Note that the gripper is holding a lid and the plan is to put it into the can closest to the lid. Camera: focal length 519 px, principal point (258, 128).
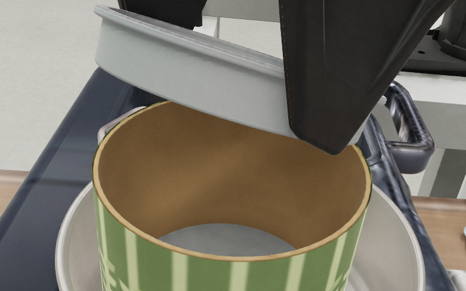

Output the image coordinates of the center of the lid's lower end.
(229, 98)

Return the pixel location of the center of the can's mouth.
(235, 159)

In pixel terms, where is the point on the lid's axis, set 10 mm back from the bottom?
(243, 54)

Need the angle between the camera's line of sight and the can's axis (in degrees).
54°

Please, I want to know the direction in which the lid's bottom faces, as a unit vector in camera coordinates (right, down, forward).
[-0.31, 0.94, 0.16]

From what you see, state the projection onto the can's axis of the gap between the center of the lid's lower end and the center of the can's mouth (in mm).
14.2 mm

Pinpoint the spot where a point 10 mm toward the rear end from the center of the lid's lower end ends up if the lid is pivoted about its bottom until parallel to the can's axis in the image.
(232, 56)

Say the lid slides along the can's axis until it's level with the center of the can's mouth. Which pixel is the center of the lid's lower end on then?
(225, 151)

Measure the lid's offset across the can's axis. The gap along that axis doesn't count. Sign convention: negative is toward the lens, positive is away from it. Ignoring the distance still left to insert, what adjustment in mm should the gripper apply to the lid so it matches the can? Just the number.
-3.0

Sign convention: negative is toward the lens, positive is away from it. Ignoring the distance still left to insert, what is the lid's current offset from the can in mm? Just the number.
3.0

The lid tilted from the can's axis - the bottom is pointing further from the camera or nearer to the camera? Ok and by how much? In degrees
Nearer, 22°

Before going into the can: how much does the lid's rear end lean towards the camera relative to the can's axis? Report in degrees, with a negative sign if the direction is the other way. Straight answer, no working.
-22

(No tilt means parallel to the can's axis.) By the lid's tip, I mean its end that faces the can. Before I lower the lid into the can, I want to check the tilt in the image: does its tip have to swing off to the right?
Yes

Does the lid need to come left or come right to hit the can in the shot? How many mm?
Right, 2.2 mm

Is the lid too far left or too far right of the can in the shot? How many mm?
Left, 2.2 mm
